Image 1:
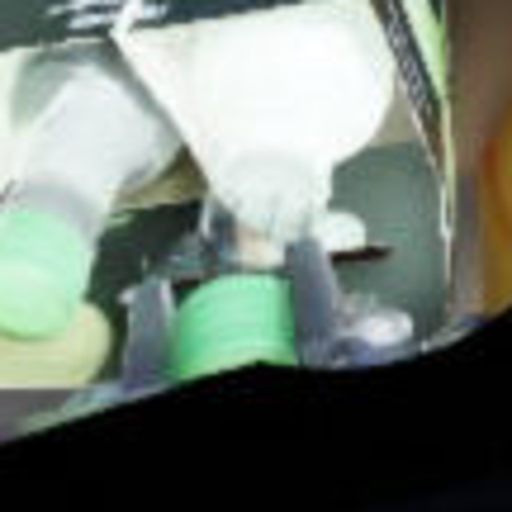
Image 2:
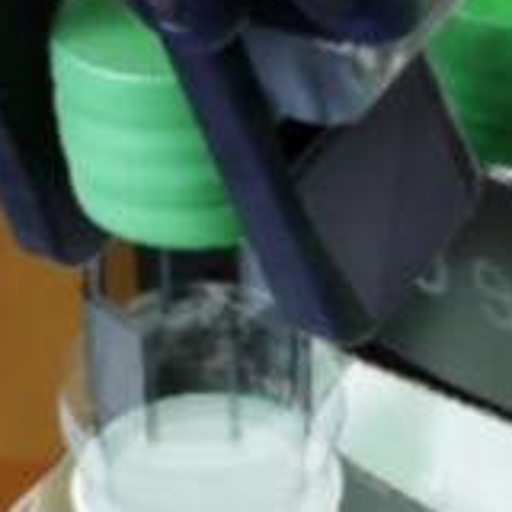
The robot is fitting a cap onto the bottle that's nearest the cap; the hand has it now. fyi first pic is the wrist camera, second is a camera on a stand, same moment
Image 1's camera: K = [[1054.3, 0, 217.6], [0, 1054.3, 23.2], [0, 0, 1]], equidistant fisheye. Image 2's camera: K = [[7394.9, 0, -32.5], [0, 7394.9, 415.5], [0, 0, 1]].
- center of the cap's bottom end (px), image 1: (244, 318)
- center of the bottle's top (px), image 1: (253, 275)
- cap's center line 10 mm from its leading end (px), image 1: (247, 359)
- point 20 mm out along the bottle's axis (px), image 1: (237, 352)
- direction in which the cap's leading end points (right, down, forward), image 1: [-0.05, -0.52, 0.86]
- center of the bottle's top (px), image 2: (195, 263)
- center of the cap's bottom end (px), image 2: (218, 176)
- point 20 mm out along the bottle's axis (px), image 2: (186, 92)
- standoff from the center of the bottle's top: 9.2 mm
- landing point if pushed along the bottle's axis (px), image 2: (222, 254)
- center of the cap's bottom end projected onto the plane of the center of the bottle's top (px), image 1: (251, 284)

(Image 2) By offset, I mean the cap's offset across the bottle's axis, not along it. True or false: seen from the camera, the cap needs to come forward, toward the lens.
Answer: True

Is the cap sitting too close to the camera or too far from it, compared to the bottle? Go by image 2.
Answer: Too far

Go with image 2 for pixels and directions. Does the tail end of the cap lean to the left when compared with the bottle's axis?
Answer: yes

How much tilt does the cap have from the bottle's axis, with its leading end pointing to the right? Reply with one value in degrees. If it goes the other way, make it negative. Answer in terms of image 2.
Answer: 6

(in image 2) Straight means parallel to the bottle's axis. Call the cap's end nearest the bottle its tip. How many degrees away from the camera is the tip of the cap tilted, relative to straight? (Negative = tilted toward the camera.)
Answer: -11°

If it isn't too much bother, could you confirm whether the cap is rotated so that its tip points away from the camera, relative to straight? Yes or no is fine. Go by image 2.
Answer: No

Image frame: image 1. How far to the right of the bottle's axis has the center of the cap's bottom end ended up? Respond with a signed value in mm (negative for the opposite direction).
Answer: 0.0

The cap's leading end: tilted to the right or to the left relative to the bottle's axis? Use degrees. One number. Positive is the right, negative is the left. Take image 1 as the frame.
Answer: -12

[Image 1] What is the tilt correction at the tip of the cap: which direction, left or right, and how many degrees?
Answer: Right, 12°
